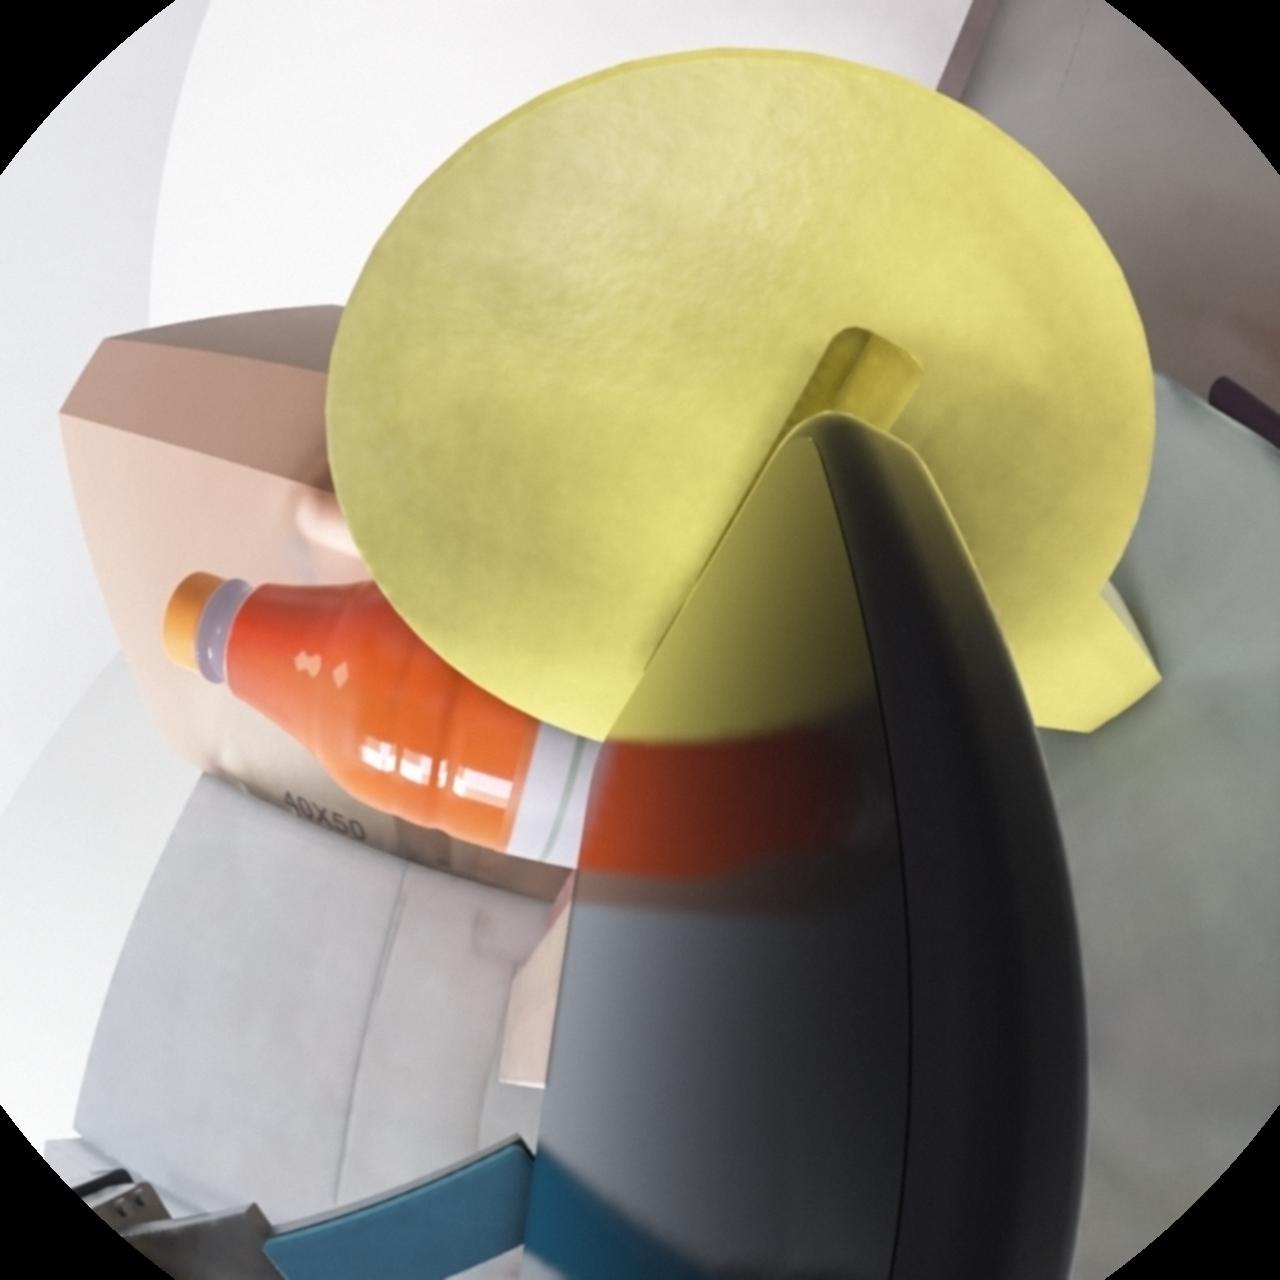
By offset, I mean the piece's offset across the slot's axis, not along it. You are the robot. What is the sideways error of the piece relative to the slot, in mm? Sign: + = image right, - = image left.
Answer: -8.1 mm

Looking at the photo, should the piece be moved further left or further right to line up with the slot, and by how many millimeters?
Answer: Further right, 8.1 mm

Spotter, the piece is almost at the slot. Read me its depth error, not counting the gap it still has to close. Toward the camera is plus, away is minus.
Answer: +3.3 mm

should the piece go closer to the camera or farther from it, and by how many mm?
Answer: farther from the camera, 3.3 mm
